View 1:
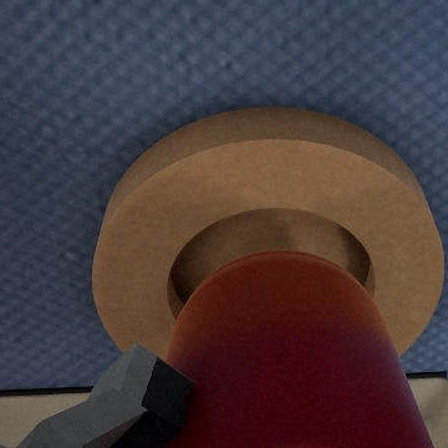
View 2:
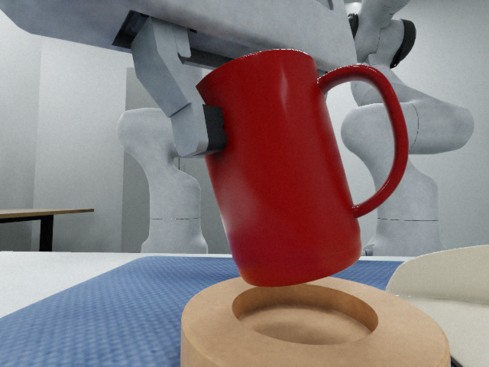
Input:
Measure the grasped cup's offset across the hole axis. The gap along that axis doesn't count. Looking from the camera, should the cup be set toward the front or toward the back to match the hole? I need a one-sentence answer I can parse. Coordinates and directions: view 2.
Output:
It should be set toward the front.

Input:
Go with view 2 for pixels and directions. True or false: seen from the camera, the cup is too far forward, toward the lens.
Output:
False

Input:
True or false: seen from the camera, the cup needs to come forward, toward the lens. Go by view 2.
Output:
True

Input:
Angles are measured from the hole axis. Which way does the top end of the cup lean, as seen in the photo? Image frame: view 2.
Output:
Left

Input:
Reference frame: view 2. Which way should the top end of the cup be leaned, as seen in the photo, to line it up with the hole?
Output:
Right

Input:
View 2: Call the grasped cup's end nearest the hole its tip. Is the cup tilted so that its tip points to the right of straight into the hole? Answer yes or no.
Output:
yes
